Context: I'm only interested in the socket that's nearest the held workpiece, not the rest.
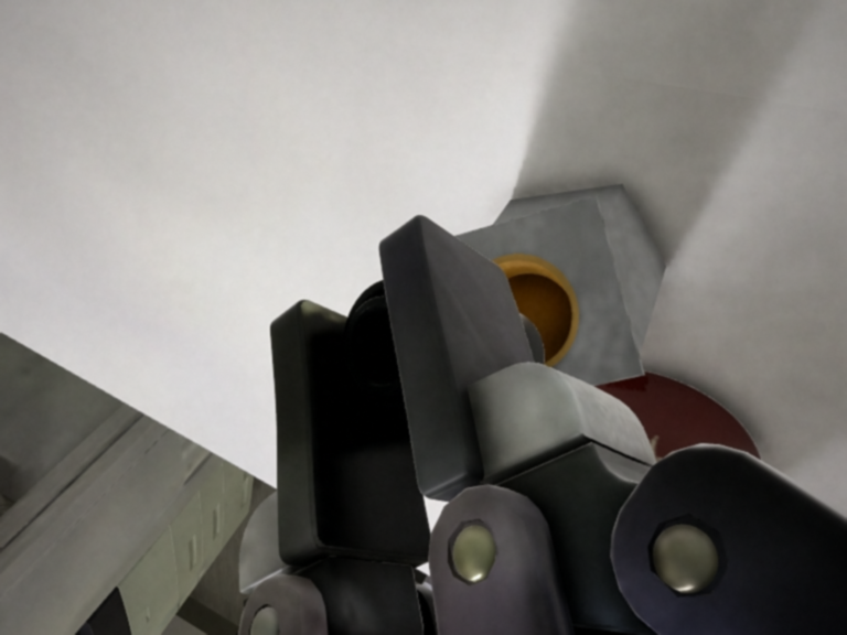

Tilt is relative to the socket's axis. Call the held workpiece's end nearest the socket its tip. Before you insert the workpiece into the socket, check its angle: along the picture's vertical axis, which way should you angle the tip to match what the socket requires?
Up
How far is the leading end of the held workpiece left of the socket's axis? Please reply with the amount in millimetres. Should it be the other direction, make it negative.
0.3
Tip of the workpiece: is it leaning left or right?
Right.
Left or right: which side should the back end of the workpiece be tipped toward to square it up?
Right
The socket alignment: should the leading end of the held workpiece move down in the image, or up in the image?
up
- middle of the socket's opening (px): (517, 314)
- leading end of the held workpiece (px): (504, 356)
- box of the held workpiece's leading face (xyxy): [467, 309, 545, 403]
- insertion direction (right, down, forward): [0.26, 0.07, 0.96]
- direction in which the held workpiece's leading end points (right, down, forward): [0.62, 0.09, 0.78]
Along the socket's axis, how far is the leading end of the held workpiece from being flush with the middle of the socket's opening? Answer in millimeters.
Hard to tell from nearly end-on: about 12 to 26 mm. A side view would help.
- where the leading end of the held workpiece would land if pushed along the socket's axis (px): (516, 357)
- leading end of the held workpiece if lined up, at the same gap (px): (506, 308)
